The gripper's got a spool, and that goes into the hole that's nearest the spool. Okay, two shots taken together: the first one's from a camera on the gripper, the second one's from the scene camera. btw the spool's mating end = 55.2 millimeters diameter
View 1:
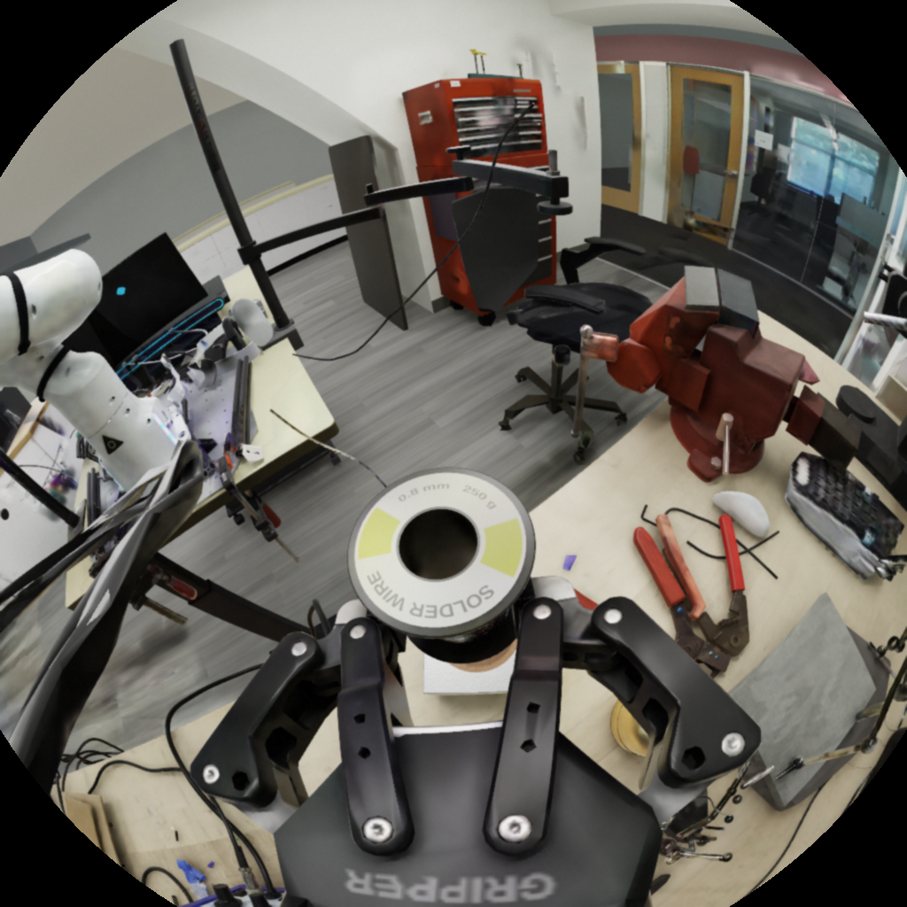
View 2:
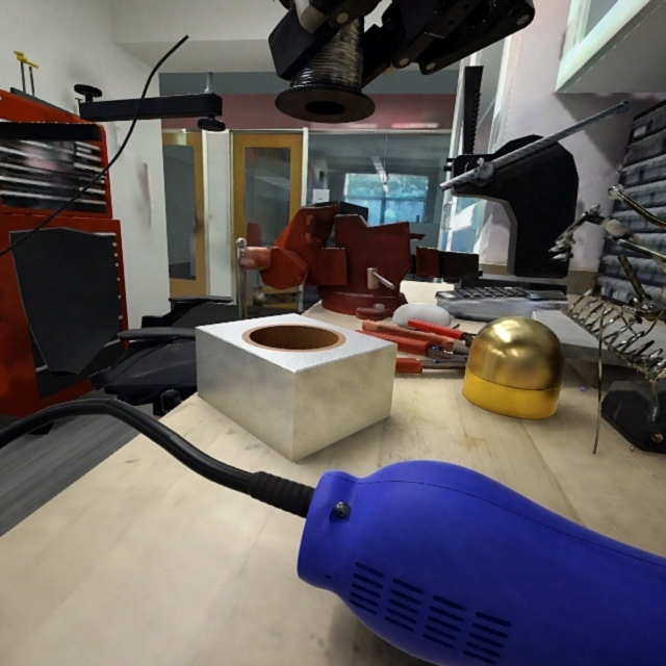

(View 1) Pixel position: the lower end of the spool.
(462,599)
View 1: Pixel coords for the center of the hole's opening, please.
(476,629)
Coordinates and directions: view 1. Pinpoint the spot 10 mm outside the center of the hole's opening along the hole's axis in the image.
(475,627)
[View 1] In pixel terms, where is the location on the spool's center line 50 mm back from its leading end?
(443,549)
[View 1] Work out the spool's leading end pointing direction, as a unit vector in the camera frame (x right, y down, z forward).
[0.14, 0.64, 0.76]
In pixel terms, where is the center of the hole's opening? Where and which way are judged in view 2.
(294,336)
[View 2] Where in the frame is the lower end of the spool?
(325,108)
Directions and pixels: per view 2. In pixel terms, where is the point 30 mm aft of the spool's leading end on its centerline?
(327,46)
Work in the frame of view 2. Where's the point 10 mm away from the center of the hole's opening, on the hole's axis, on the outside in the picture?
(295,321)
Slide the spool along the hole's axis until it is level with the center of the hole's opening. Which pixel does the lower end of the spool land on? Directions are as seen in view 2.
(314,339)
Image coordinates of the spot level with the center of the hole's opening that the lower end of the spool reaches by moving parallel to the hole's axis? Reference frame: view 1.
(484,644)
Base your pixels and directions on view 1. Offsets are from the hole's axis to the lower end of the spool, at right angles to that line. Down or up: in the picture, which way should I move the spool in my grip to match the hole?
up
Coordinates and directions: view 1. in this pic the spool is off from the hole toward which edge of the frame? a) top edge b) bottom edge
b
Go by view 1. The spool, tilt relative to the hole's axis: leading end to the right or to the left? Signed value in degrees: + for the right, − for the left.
0
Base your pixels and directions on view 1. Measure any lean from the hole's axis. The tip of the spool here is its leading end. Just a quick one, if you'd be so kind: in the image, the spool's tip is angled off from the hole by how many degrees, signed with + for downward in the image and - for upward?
+2°
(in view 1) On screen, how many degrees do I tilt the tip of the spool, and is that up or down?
2°, up
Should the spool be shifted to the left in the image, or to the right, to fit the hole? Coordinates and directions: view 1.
It should be shifted to the left.
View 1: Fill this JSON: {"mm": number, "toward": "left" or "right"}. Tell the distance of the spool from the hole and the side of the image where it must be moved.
{"mm": 6.0, "toward": "left"}
